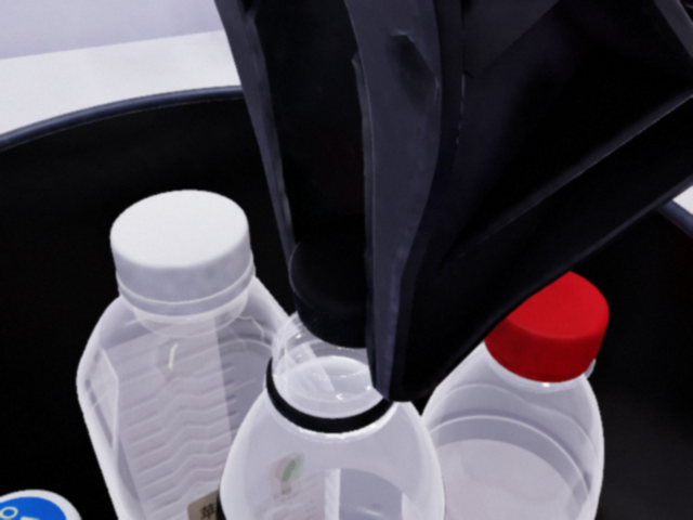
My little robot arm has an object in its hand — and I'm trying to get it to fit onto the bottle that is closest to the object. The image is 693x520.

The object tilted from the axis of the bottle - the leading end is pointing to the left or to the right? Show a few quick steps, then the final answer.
Leading end at (364, 294)
10 mm back along its center line: (360, 261)
If it were straight, that would be at (366, 258)
The difference has a component of 6.8 px to the left
At about 4.85 px/mm, that's 6.8 / 4.85 = 1.4 mm
Its tail end leans asin(1.4 / 10) = 8° that way, so its leading end points to the right
So: right
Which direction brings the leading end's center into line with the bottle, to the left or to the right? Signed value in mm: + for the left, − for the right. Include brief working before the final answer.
Leading end at (364, 294), bottle at (333, 337)
Gap along the axis ≈ 9.5 mm
Pushed straight on, it lands at (363, 326)
Its miss has a component of 29.2 px to the right
Scale that way ≈ 4.49 px/mm
Offset = 29.2 / 4.49 = 6.5 mm
So: 6.5
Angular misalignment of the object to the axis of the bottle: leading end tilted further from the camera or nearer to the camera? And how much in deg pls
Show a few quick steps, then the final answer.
If it were straight, the object would be seen about 49° from end-on
It's seen about 44° from end-on
Its tail end leans 49 - 44 = 5° nearer to the camera, so its leading end points further from the camera
So: further, 5°
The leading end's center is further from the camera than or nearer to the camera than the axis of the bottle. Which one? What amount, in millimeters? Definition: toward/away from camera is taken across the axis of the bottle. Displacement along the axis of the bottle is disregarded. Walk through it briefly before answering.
Leading end at (364, 294), bottle at (333, 337)
Gap along the axis ≈ 9.5 mm
Pushed straight on, it lands at (363, 326)
Its miss has a component of 12.1 px further from the camera
Scale that way ≈ 3.15 px/mm
Offset = 12.1 / 3.15 = 3.8 mm
So: further, 3.8 mm
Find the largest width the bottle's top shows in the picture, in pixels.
112 px
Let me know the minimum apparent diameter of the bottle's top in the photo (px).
80 px
